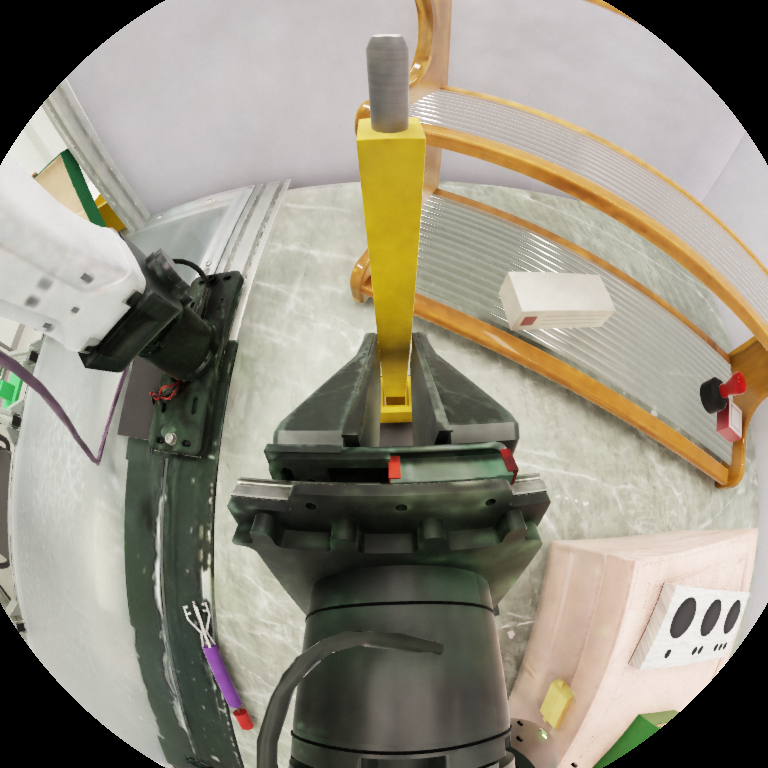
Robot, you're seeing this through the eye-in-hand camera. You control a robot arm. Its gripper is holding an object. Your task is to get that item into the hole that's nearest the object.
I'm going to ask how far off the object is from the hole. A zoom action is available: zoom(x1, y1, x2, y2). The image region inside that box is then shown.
zoom(340, 340, 440, 440)
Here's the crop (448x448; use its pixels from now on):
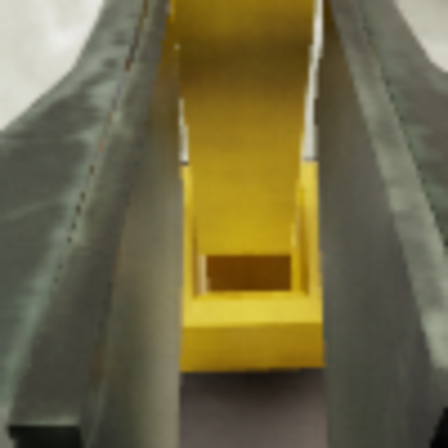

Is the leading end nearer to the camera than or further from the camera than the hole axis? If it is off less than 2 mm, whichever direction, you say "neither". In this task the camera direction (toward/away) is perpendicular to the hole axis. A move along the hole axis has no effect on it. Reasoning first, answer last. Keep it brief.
Leading end at (244, 215), hole at (248, 243)
Gap along the axis ≈ 4.3 mm
Pushed straight in, it lands at (244, 224)
Its miss has a component of 18.2 px further from the camera
Scale that way ≈ 6.15 px/mm
Offset = 18.2 / 6.15 = 3.0 mm
So: further

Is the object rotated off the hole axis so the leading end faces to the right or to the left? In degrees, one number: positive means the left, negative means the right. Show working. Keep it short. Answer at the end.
Leading end at (244, 215)
50 mm back along its center line: (243, 74)
If it were straight, that would be at (240, 73)
The difference has a component of 3.1 px to the right
At about 8.52 px/mm, that's 3.1 / 8.52 = 0.4 mm
Its rear end leans asin(0.4 / 50) = 0° that way
So: 0

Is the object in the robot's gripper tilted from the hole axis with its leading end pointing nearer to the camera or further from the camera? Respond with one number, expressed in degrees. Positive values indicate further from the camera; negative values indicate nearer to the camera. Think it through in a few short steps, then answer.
If it were straight, the object would be seen about 19° from end-on
It's seen about 19° from end-on
Its rear end leans 19 - 19 = 0°
So: 0

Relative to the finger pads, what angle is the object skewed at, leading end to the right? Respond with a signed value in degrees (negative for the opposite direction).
0
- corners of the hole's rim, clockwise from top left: (192, 193), (301, 189), (306, 294), (194, 297)
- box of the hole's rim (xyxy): [192, 189, 306, 297]
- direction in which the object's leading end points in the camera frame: [0.03, 0.35, 0.94]
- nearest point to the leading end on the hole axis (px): (248, 234)
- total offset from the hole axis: 3.0 mm
